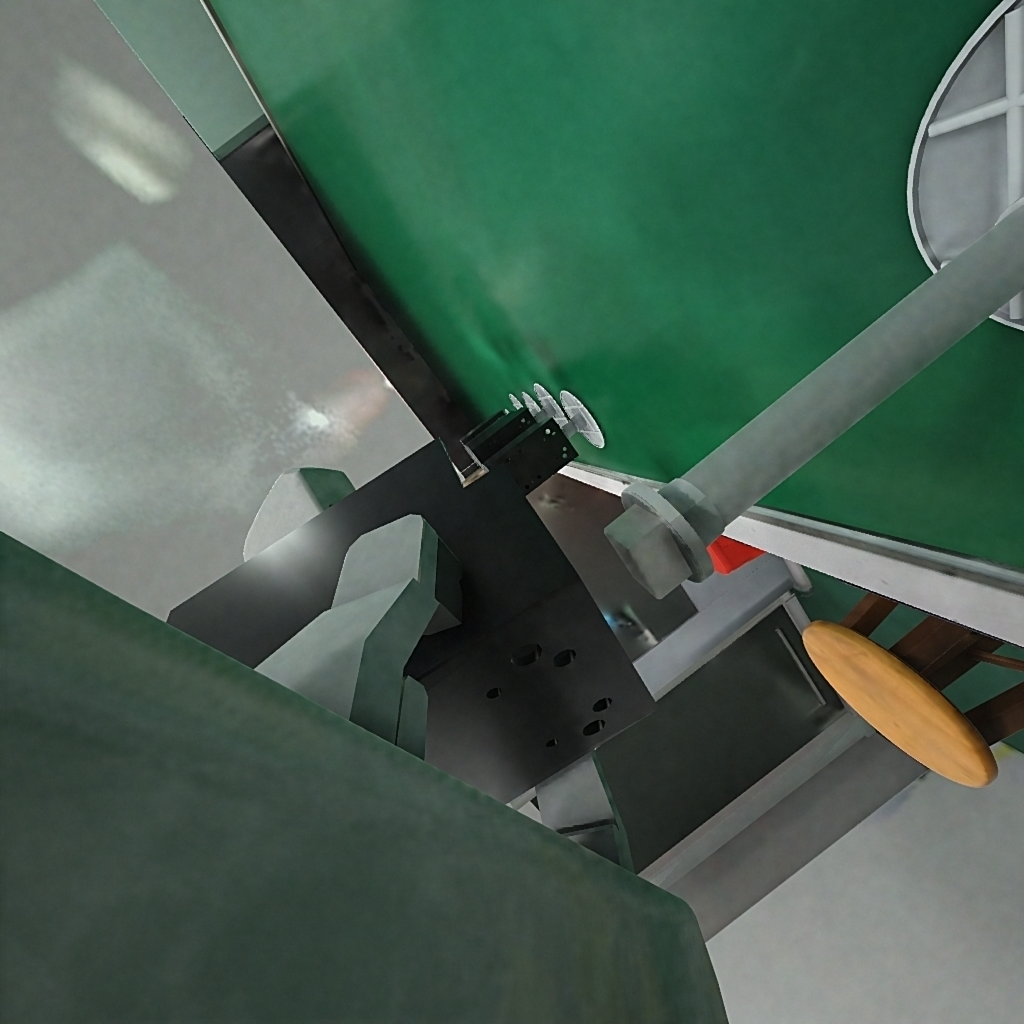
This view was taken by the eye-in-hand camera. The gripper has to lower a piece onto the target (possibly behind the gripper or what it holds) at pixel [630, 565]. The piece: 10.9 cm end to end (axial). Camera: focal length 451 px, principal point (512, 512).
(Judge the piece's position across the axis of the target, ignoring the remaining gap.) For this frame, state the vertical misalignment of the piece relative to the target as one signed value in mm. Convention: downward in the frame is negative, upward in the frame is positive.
+2 mm
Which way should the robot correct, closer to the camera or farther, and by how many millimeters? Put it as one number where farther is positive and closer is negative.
-4 mm
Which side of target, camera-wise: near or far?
Far.
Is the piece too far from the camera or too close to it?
Too far from the camera, by 4 mm.
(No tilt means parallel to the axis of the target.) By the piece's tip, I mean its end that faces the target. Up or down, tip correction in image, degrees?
Up 5°
